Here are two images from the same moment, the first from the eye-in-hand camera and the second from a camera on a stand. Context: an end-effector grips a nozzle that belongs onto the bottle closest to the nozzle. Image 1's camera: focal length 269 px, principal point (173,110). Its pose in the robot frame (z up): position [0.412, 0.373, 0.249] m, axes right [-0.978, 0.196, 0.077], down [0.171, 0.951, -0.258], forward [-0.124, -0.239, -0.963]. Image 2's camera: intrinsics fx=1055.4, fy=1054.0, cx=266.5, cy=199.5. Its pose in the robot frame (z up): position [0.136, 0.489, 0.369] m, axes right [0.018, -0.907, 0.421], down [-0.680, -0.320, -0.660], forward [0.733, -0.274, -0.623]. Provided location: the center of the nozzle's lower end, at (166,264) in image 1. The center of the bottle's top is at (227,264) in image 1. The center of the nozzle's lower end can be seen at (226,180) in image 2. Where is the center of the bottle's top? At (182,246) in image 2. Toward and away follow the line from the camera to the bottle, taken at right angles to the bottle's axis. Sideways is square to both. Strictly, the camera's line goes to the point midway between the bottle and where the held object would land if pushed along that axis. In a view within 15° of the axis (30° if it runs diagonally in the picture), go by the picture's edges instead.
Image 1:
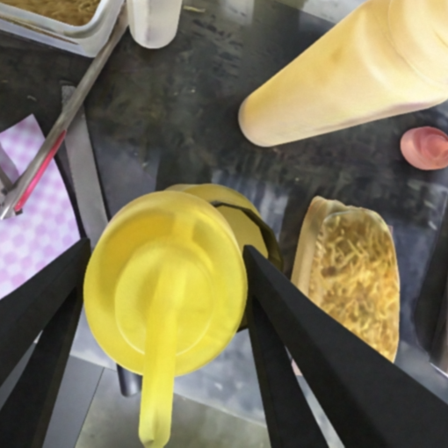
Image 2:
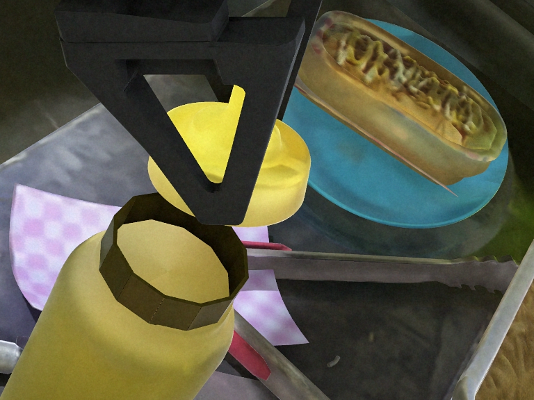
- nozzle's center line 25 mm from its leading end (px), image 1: (163,314)
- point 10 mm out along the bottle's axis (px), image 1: (234,272)
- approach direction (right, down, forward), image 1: [-0.08, 0.26, 0.96]
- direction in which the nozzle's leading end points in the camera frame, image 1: [0.02, 0.00, 1.00]
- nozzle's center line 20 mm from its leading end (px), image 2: (235,132)
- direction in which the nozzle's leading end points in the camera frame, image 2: [-0.19, 0.81, 0.56]
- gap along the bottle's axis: 13 mm
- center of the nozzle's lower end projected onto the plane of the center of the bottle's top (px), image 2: (211,204)
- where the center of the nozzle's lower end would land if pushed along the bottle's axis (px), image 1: (165,255)
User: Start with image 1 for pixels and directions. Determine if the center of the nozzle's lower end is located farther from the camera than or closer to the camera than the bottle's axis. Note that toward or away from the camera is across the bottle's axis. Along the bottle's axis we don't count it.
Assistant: closer
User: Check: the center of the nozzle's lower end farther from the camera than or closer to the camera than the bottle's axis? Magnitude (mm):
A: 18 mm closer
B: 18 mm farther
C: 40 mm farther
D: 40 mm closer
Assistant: A
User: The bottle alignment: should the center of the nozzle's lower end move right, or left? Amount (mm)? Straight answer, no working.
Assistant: 20 mm right
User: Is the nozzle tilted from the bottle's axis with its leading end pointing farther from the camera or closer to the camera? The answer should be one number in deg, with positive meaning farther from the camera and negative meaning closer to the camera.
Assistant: -10
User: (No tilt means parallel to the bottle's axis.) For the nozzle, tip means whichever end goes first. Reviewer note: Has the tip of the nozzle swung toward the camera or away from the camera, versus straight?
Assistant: The tip has swung 10° toward the camera.
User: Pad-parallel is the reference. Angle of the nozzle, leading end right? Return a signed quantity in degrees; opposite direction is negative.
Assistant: 1
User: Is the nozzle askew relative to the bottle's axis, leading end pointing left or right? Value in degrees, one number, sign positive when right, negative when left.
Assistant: 12
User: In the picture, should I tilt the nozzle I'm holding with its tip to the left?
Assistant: Yes
